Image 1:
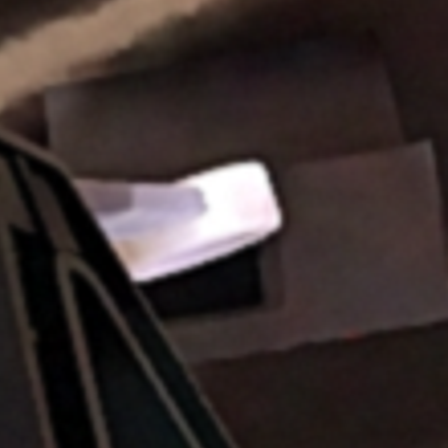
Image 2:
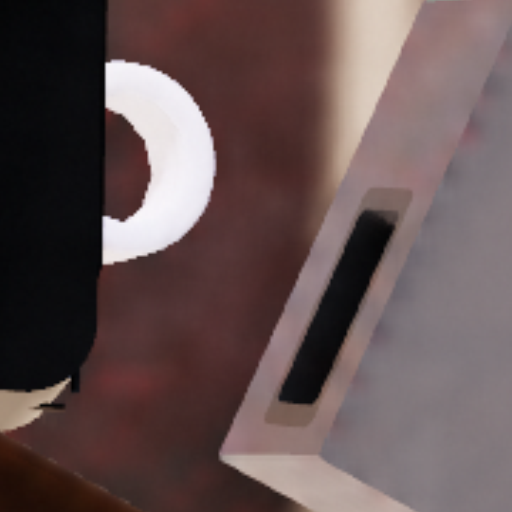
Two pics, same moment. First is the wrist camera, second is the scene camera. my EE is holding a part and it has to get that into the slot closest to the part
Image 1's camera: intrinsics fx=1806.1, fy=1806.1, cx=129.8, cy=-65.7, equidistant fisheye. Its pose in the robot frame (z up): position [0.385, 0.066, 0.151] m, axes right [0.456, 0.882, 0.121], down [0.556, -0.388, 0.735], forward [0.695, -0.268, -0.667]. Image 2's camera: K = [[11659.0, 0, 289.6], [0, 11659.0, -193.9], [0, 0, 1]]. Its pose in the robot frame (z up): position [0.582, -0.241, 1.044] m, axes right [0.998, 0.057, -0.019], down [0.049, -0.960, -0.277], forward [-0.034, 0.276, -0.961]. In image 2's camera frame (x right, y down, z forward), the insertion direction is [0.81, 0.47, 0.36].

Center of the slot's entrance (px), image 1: (181, 281)
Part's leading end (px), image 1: (222, 221)
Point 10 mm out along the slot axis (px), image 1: (179, 278)
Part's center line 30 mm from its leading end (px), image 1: (113, 224)
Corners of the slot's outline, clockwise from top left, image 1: (93, 258), (257, 231), (269, 303), (105, 330)
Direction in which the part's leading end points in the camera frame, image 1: [0.38, 0.14, 0.91]
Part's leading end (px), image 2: (200, 173)
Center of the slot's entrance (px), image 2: (338, 306)
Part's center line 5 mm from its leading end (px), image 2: (149, 166)
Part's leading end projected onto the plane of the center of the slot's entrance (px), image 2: (338, 250)
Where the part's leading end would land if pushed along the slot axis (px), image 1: (222, 229)

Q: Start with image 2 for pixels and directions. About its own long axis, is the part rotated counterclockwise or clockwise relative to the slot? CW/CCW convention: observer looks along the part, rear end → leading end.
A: Counterclockwise

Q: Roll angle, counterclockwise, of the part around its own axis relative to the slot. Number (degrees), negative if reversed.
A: 11

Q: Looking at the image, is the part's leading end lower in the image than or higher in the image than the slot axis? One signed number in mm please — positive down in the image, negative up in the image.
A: -4.3

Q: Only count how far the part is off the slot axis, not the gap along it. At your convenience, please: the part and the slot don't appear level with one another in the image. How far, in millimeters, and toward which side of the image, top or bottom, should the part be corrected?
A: Toward the bottom, 4.3 mm

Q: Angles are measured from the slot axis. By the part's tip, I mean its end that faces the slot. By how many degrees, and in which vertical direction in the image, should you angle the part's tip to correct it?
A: 20° down

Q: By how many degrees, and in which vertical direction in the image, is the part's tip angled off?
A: 20° up

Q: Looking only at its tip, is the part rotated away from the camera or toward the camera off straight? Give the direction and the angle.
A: Away from the camera, 5°

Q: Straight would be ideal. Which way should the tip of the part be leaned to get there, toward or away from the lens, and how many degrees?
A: Toward the lens, 5°

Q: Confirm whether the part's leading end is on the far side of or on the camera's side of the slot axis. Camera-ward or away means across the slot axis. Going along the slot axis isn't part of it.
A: Far side

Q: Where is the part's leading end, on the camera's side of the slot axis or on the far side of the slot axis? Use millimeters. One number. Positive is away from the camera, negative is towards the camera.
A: 6.3
